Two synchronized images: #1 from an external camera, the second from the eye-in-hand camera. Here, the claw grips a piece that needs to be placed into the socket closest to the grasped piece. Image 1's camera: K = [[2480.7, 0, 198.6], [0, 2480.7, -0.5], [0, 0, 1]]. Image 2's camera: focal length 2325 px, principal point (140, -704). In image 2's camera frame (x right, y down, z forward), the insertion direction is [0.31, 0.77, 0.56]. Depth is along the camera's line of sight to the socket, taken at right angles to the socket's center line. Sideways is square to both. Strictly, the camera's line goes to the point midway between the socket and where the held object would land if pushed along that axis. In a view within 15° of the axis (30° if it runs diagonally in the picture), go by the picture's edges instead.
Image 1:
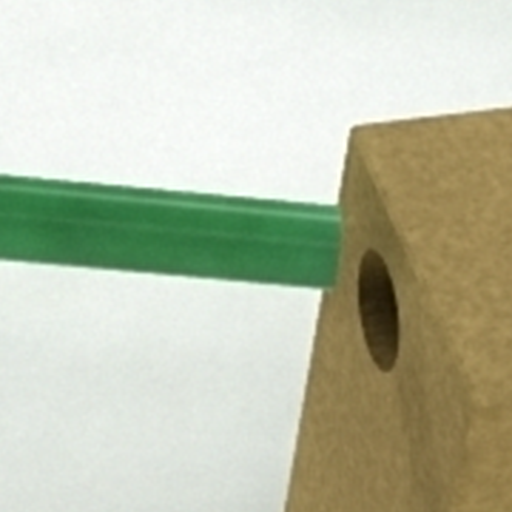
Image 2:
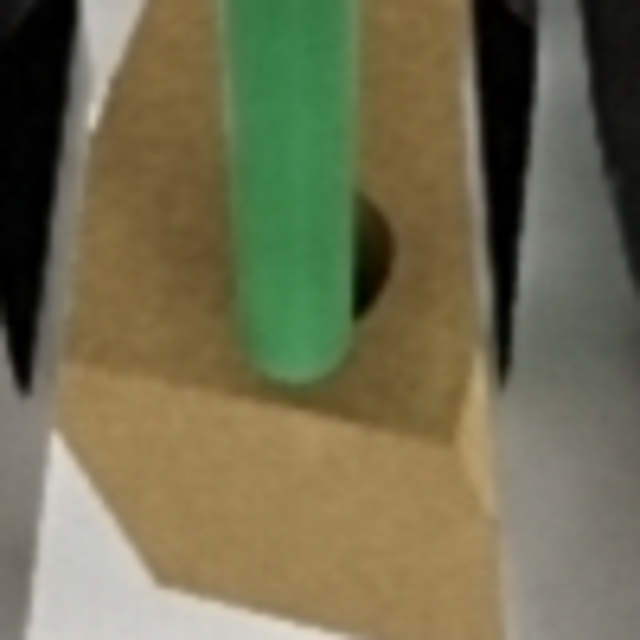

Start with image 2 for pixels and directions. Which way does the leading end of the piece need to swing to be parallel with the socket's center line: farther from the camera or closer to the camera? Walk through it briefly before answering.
Leading end at (295, 324)
30 mm back along its center line: (292, 111)
If it were straight, that would be at (168, 78)
The difference has a component of 77.0 px closer to the camera
At about 13.2 px/mm, that's 77.0 / 13.2 = 5.8 mm
Its tail end leans asin(5.8 / 30) = 11° that way, so its leading end points farther from the camera
Answer: Closer

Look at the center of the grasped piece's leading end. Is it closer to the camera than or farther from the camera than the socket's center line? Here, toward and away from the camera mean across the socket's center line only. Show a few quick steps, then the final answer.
Image 2: leading end at (295, 324), socket at (317, 259)
Image 1: leading end at (335, 248), socket at (378, 310)
Let g be the gap along the axis, d the offset away from image 2's camera, and s the offset to the right in image 2
s ≈ -3.5 mm
In image 2 it looks -3.0 mm out along the axis: 0.56 g + 0.83 d + 0.01 s = -3.0
In image 1 it looks 3.1 mm out along the axis: 0.95 g + 0.03 d + 0.31 s = 3.1
Solving: g = 4.6 mm, d = -6.7 mm
Answer: Closer

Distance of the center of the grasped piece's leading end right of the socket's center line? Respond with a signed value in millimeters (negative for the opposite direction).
-3.5

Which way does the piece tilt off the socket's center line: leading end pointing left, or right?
Left
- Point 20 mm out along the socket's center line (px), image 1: (176, 338)
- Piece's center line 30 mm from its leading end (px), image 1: (16, 221)
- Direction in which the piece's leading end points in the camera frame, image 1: [1.00, 0.09, 0.05]
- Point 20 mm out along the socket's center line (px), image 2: (241, 105)
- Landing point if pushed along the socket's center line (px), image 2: (312, 357)
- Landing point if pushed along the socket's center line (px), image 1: (382, 242)
